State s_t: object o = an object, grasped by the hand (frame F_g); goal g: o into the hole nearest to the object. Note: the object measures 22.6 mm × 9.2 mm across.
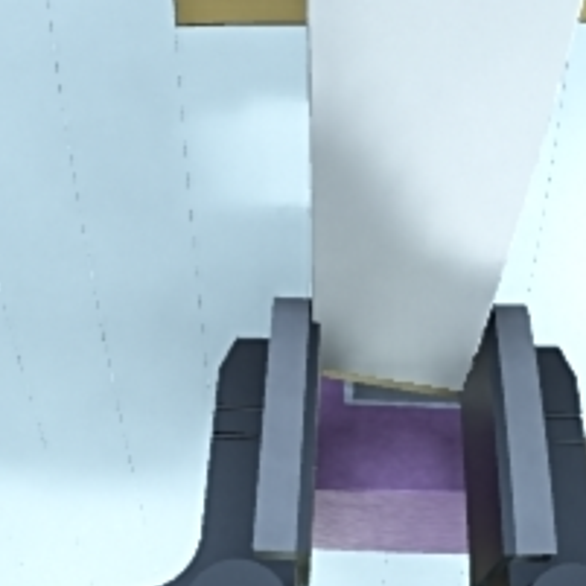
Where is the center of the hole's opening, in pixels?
(423, 372)
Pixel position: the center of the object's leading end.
(388, 374)
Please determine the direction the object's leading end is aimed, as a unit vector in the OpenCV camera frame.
[0.04, 0.52, 0.85]
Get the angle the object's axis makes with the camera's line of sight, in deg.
29°
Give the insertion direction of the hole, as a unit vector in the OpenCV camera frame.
[0.05, 0.52, 0.86]
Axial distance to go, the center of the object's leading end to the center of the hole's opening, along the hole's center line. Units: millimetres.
21.9 mm
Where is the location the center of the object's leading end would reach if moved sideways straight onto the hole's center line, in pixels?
(437, 308)
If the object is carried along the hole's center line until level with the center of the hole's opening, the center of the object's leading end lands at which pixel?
(379, 431)
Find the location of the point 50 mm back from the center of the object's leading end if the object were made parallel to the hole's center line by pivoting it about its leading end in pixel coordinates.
(420, 145)
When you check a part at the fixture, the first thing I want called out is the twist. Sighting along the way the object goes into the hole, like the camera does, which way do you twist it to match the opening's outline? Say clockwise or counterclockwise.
counterclockwise
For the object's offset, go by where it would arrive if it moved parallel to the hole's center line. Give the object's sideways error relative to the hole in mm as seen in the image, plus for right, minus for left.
-5.8 mm
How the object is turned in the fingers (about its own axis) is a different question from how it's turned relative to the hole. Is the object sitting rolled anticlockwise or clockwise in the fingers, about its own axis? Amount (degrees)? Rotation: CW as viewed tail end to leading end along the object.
clockwise, 9°
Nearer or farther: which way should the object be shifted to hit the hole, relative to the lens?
Farther
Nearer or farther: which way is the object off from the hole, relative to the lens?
Nearer
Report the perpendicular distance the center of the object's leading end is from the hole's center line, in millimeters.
15.1 mm
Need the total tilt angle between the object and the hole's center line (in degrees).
0°
